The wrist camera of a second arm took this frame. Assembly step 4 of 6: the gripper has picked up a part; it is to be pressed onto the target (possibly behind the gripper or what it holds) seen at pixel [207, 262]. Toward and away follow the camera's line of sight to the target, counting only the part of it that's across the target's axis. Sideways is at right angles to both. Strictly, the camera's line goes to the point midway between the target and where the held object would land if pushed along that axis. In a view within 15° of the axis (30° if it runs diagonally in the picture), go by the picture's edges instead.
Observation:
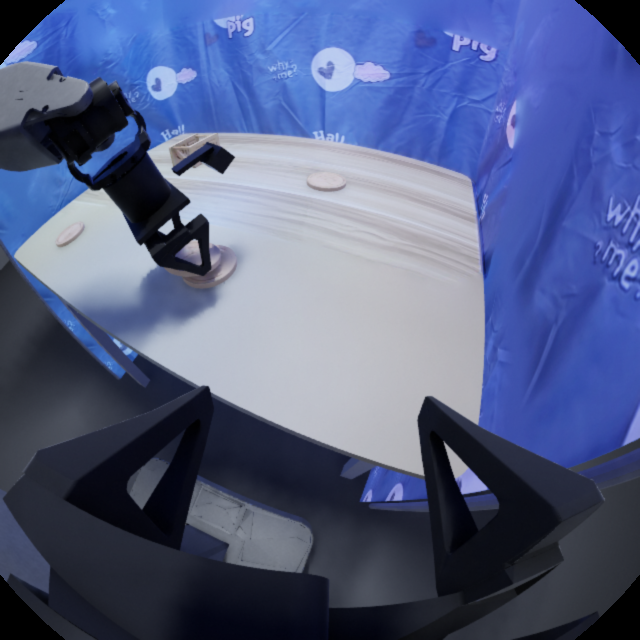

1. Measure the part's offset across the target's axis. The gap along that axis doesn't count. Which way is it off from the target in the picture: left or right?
Left
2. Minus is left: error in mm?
-19.3 mm
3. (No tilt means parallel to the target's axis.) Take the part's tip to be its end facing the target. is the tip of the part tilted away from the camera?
no
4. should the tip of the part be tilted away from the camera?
yes
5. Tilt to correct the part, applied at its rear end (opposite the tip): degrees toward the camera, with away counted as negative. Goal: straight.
4.9°
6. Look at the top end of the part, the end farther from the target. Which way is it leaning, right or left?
Right
